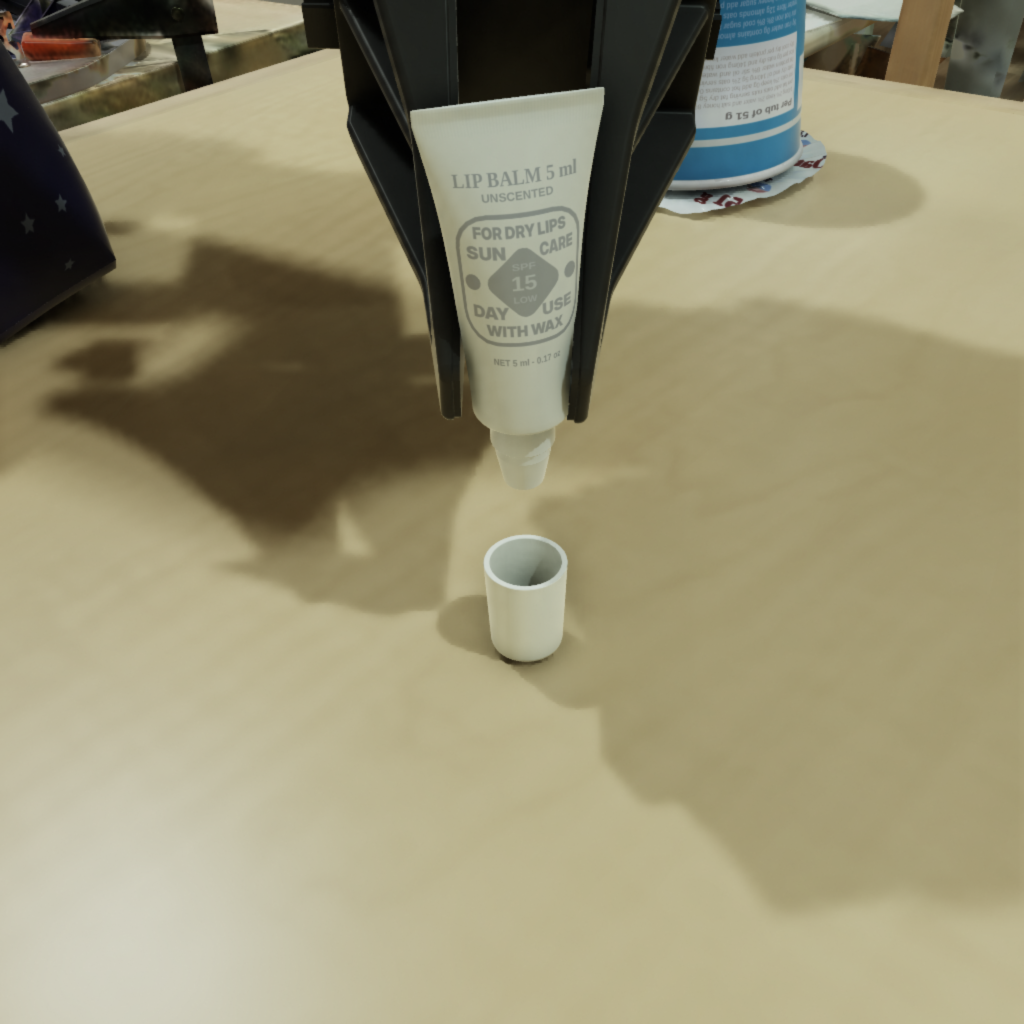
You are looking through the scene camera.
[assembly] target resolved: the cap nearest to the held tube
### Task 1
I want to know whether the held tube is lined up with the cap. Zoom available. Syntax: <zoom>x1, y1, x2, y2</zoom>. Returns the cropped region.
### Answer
<zoom>300, 180, 750, 630</zoom>
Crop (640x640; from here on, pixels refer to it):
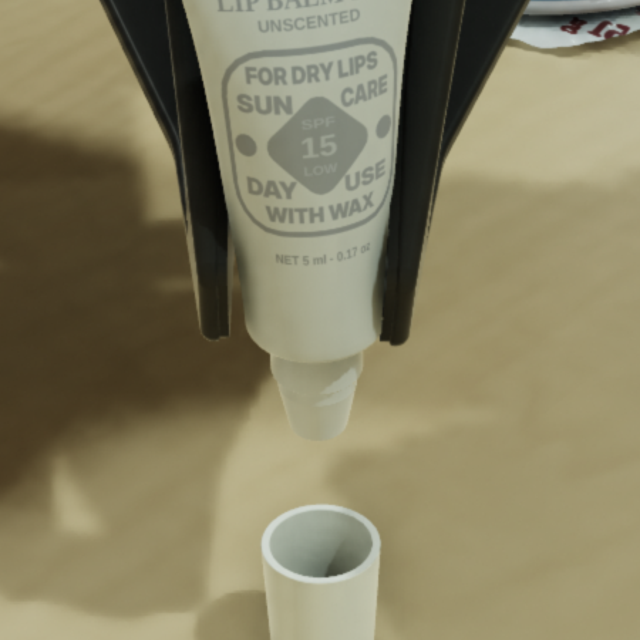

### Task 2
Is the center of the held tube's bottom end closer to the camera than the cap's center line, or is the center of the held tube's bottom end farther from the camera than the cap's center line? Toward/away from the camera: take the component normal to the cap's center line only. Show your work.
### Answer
Leading end at [318, 425], cap at [320, 542]
Gap along the axis ≈ 17.2 mm
Pushed straight in, it lands at [321, 534]
Its miss has a component of 8.1 px farther from the camera
Scale that way ≈ 5.23 px/mm
Offset = 8.1 / 5.23 = 1.5 mm
Answer: Farther

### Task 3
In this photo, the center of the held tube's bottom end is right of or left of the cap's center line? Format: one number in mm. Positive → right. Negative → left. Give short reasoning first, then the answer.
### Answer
Leading end at [318, 425], cap at [320, 542]
Gap along the axis ≈ 17.2 mm
Pushed straight in, it lands at [321, 534]
Its miss has a component of 1.5 px right
Scale that way ≈ 7.93 px/mm
Offset = 1.5 / 7.93 = 0.2 mm
Answer: 0.2

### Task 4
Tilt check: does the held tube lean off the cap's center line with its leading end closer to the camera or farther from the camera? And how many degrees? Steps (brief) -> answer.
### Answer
If it were straight, the held tube would be seen about 53° from end-on
It's seen about 49° from end-on
Its top leans 53 - 49 = 4° closer to the camera, so its leading end points farther from the camera
Answer: Farther, 4 degrees

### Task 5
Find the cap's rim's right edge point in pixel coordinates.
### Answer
[372, 541]

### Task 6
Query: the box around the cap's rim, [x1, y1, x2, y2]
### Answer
[269, 510, 371, 577]

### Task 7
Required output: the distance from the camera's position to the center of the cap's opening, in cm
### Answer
18.0 cm

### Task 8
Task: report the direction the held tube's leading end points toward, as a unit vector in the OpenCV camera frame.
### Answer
[0.04, 0.73, 0.69]
